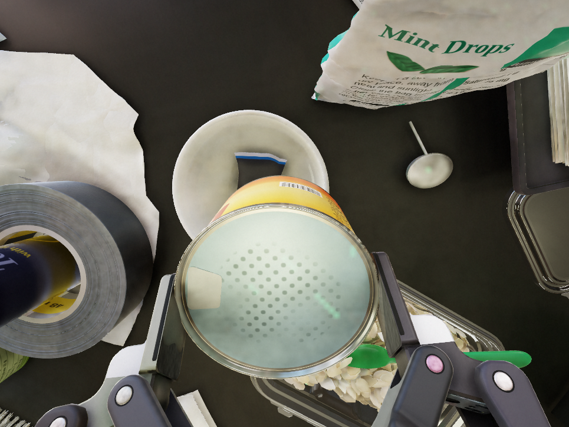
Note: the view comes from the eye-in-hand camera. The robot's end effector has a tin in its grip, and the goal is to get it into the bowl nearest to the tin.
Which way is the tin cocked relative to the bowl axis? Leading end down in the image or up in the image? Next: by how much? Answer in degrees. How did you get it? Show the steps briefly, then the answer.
Leading end at (281, 241)
50 mm back along its center line: (278, 289)
If it were straight, that would be at (277, 271)
The difference has a component of 18.3 px down in the image
At about 2.13 px/mm, that's 18.3 / 2.13 = 8.6 mm
Its back end leans asin(8.6 / 50) = 10° that way, so its leading end points up in the image
Final answer: Up, 10°

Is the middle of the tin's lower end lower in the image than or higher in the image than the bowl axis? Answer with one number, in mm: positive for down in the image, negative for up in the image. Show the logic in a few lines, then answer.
Leading end at (281, 241), bowl at (250, 192)
Gap along the axis ≈ 35.2 mm
Pushed straight in, it lands at (282, 229)
Its miss has a component of 37.2 px down in the image
Scale that way ≈ 1.33 px/mm
Offset = 37.2 / 1.33 = 28.0 mm
Final answer: 28.0

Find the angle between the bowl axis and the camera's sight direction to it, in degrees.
10°

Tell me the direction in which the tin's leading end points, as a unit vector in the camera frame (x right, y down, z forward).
[0.00, -0.32, 0.95]
